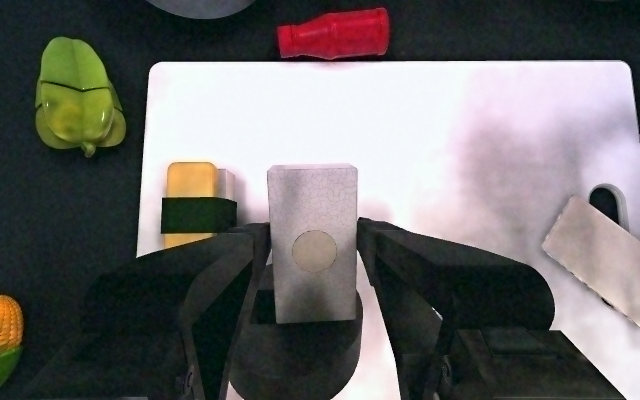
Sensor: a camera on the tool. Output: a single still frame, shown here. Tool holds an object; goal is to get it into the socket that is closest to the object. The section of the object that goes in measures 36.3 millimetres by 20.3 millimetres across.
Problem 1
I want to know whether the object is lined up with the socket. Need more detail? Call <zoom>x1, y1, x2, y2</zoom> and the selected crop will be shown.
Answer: <zoom>140, 100, 430, 390</zoom>
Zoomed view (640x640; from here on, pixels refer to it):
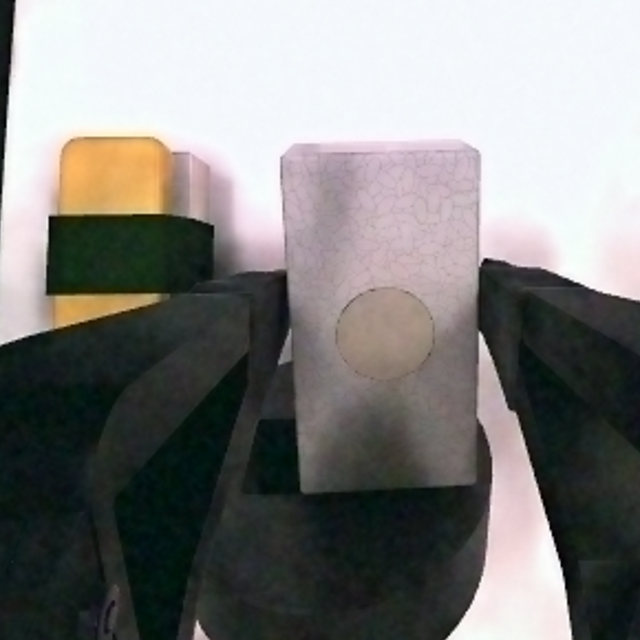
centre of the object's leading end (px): (387, 461)
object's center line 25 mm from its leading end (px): (384, 357)
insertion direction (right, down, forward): [0.01, 0.90, 0.45]
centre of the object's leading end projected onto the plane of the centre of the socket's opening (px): (387, 471)
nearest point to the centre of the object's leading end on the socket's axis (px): (331, 443)
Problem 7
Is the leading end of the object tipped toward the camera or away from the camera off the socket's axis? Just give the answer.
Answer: toward
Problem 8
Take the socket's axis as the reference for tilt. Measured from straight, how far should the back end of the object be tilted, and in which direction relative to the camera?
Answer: 13°, toward the camera
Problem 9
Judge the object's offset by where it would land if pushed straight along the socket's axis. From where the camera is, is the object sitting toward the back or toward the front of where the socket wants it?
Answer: front
